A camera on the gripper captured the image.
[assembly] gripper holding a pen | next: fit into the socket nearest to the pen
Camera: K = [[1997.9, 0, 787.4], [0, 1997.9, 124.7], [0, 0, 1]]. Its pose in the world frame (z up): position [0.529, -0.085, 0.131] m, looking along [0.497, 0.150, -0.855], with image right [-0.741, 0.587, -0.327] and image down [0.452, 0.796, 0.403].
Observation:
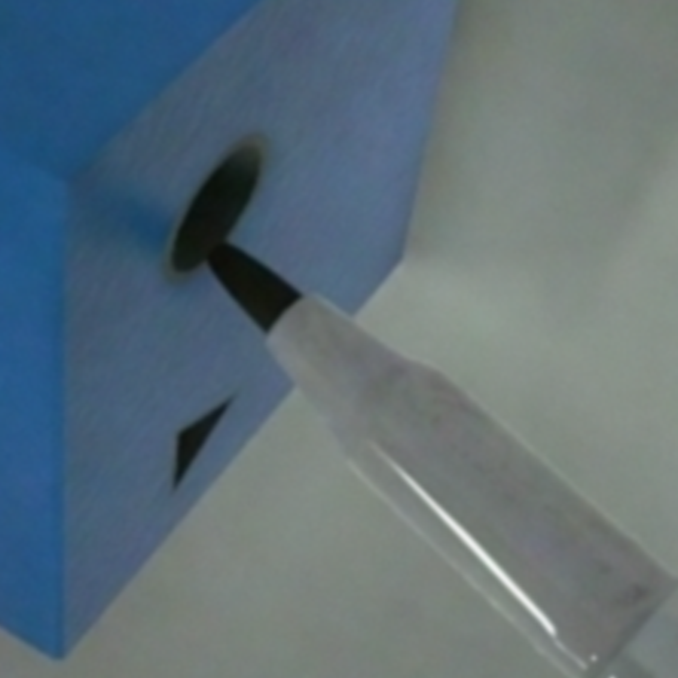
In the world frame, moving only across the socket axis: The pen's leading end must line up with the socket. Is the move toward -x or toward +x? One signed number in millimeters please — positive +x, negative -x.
-3
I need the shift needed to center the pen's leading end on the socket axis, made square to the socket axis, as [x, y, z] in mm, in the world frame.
[-3.0, -1.7, 0.5]
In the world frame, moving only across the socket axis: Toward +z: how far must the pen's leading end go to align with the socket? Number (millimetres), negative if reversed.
1
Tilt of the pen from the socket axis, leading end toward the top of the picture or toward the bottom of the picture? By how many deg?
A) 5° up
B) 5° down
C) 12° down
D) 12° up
D
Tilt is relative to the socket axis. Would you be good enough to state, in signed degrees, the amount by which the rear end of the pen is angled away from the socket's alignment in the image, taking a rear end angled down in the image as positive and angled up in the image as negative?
+12°
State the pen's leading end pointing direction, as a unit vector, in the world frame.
[0.34, -0.93, -0.14]
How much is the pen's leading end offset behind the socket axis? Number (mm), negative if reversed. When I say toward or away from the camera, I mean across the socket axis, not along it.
3
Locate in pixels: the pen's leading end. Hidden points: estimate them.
(212, 248)
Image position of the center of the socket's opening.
(217, 208)
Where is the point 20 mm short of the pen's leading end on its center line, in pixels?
(443, 460)
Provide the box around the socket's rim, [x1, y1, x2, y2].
[172, 144, 261, 273]
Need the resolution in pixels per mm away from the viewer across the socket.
5.4
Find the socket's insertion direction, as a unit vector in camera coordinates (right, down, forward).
[-0.87, -0.48, 0.11]
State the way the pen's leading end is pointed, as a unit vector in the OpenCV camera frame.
[-0.75, -0.64, 0.14]
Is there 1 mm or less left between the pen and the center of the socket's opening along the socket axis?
Yes
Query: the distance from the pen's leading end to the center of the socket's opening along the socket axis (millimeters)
0
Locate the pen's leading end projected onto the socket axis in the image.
(219, 210)
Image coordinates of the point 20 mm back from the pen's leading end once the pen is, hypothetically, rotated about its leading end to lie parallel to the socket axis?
(483, 404)
